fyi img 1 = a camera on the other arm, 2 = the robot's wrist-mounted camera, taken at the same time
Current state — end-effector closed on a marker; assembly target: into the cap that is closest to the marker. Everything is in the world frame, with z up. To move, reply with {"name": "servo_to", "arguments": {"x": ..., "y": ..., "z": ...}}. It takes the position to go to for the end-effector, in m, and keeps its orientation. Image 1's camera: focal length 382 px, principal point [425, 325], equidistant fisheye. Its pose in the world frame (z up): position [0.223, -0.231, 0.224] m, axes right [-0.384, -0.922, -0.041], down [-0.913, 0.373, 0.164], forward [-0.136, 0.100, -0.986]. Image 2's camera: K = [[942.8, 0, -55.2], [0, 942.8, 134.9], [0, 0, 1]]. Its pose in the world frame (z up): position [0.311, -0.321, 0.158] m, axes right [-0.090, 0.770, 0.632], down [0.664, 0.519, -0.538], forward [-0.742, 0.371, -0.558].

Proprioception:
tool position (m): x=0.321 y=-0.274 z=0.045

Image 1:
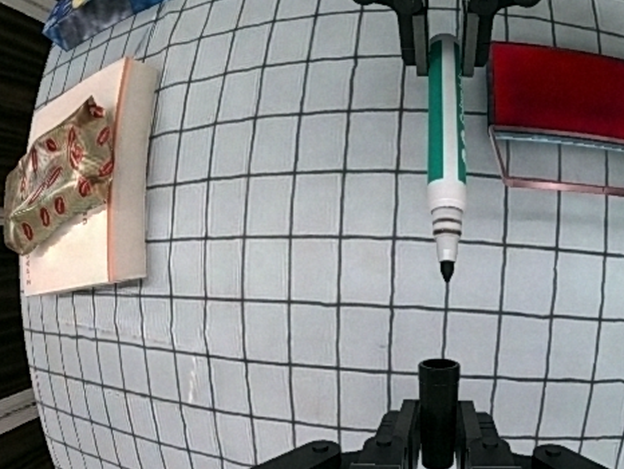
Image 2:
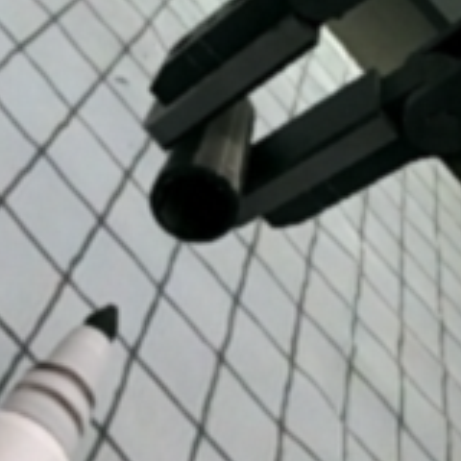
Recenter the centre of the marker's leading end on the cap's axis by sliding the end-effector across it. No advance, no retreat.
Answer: {"name": "servo_to", "arguments": {"x": 0.322, "y": -0.271, "z": 0.053}}
